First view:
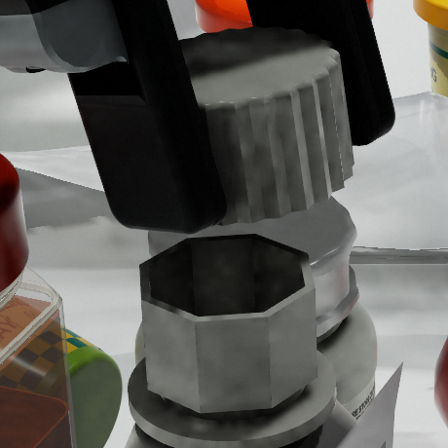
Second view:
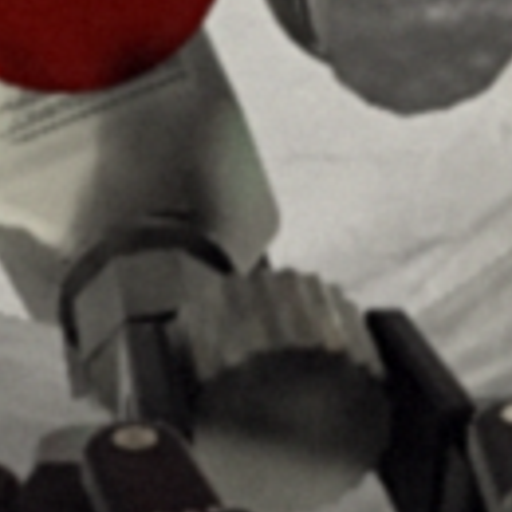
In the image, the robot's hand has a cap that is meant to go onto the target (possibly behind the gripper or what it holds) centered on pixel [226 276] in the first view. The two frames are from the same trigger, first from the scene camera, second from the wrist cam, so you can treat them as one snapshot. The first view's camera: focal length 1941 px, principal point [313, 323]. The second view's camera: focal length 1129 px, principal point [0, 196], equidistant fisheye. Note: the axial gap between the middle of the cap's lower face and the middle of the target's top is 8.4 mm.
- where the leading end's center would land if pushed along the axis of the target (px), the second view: [250, 324]
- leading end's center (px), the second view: [261, 359]
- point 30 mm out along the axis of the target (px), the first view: [217, 91]
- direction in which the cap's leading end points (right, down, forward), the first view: [0.12, 0.87, 0.47]
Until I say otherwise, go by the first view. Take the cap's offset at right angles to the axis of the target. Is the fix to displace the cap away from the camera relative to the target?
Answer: No
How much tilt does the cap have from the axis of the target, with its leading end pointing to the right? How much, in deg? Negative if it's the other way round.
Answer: 6
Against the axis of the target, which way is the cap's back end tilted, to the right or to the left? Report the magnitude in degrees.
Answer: left, 6°
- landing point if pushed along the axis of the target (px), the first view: [250, 226]
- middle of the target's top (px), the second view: [165, 374]
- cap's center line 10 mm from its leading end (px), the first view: [239, 118]
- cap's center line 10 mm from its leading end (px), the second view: [273, 399]
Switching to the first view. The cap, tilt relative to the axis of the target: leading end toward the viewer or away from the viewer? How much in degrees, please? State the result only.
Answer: toward, 3°
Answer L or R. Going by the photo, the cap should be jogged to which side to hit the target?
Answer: L
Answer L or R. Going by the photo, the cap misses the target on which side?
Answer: R
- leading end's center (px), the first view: [248, 178]
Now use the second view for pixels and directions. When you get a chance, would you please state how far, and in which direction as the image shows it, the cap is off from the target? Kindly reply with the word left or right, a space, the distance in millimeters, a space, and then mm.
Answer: right 15 mm
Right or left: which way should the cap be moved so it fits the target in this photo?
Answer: left
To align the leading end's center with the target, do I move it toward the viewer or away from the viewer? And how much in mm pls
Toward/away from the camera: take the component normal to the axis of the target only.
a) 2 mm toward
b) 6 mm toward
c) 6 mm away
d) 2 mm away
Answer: c
